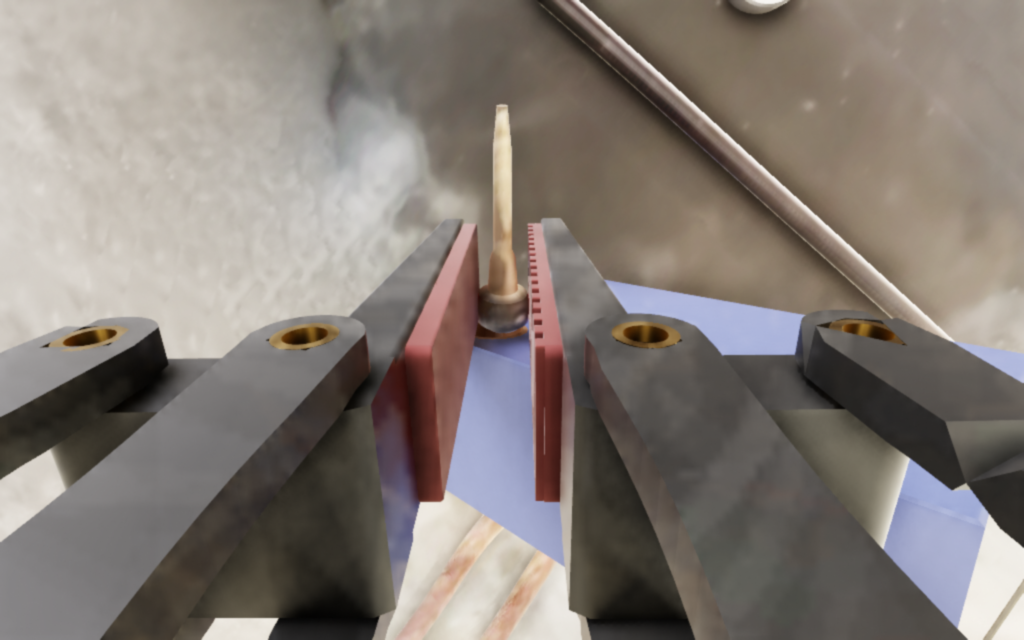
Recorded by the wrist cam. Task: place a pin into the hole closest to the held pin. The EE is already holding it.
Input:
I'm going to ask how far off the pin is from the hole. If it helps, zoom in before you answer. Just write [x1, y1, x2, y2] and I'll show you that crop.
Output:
[330, 130, 650, 450]
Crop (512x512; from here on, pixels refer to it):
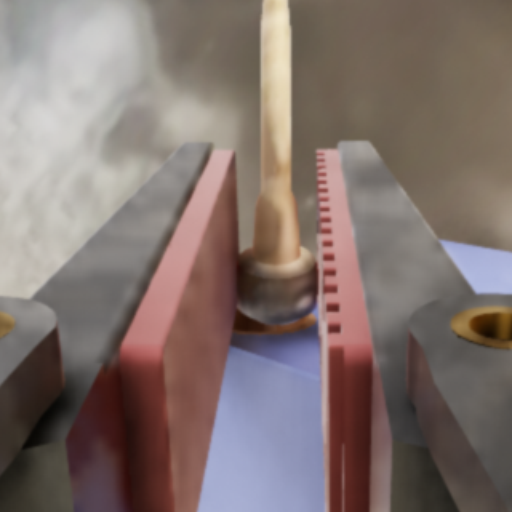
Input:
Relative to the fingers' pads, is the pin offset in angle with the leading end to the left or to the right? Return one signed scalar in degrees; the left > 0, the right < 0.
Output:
1
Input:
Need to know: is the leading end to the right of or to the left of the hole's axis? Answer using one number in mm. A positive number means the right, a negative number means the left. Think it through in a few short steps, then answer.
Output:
Leading end at (276, 313), hole at (261, 319)
Gap along the axis ≈ 2.3 mm
Pushed straight in, it lands at (277, 327)
Its miss has a component of 15.1 px to the right
Scale that way ≈ 6.62 px/mm
Offset = 15.1 / 6.62 = 2.3 mm
Answer: 2.3
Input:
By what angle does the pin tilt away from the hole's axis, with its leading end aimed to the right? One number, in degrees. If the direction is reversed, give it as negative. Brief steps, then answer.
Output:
Leading end at (276, 313)
30 mm back along its center line: (276, 120)
If it were straight, that would be at (275, 105)
The difference has a component of 0.0 px to the left
At about 7.48 px/mm, that's 0.0 / 7.48 = 0.0 mm
Its rear end leans asin(0.0 / 30) = 0° that way
Answer: 0
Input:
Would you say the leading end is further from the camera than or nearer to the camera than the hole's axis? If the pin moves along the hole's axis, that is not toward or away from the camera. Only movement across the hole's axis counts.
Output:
nearer
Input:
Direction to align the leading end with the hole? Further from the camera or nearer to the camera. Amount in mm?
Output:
further, 4.5 mm
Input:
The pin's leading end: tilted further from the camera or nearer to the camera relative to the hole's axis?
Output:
further
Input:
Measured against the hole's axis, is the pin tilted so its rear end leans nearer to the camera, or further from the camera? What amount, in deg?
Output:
nearer, 17°
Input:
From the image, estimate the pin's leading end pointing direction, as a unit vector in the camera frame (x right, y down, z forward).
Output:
[-0.01, 0.84, 0.55]
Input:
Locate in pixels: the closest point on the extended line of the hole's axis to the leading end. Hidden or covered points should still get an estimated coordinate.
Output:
(261, 304)
